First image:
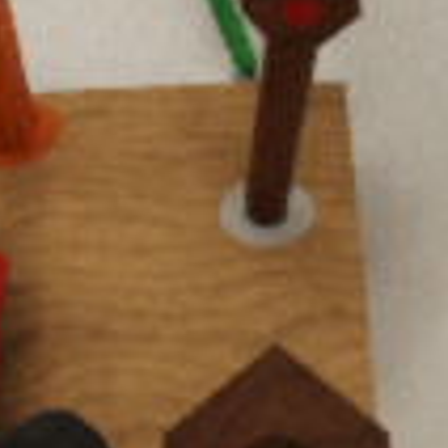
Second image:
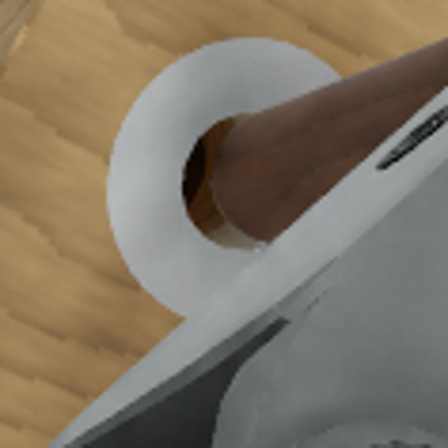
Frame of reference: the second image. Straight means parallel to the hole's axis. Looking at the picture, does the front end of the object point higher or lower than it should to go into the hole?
lower

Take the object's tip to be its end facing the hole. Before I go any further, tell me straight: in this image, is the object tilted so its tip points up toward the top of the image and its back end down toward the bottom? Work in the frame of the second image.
No
